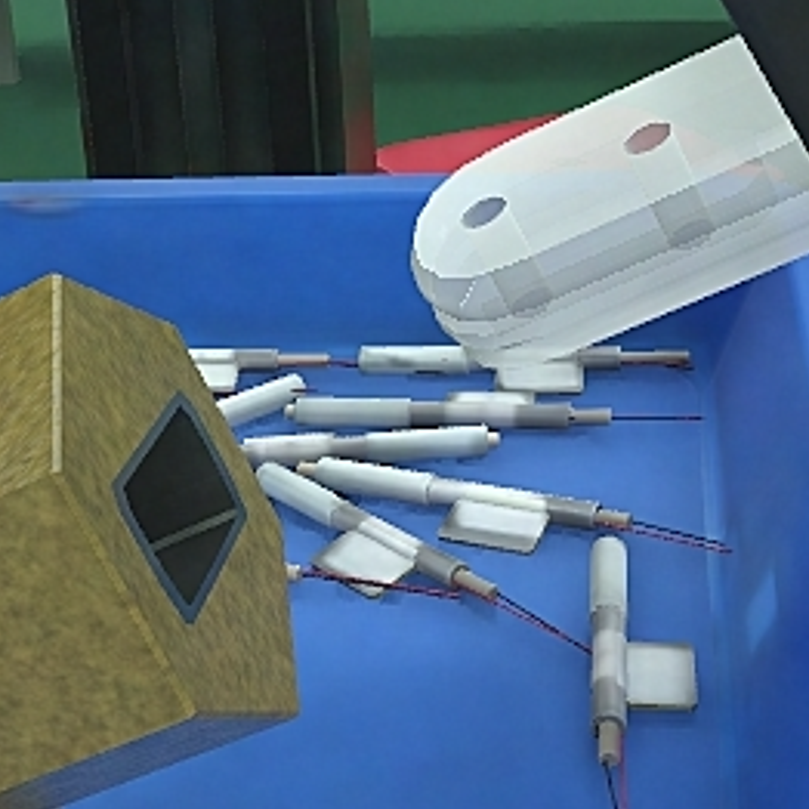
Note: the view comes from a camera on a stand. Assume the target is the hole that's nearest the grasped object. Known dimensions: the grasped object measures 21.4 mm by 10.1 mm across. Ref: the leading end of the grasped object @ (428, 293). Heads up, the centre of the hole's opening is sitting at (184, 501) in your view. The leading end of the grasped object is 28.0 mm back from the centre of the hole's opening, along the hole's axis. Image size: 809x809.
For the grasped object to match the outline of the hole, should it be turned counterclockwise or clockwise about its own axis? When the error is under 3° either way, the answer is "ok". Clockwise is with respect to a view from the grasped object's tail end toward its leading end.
clockwise

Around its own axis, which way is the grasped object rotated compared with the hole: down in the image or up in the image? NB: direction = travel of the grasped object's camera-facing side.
down

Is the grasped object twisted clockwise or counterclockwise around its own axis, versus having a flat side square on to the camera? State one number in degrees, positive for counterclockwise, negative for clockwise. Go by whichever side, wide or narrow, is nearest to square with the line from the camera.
+30

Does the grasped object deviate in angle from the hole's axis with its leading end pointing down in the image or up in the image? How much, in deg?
0°

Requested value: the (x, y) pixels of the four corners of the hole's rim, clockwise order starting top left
(182, 401), (241, 510), (187, 612), (119, 491)

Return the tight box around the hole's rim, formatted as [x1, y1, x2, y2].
[119, 401, 241, 612]

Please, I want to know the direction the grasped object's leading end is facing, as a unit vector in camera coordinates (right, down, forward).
[-0.88, 0.35, 0.33]

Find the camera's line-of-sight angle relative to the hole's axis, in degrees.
69°

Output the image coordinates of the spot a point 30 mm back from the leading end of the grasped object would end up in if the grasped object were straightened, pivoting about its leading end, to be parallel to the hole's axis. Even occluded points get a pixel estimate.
(763, 143)
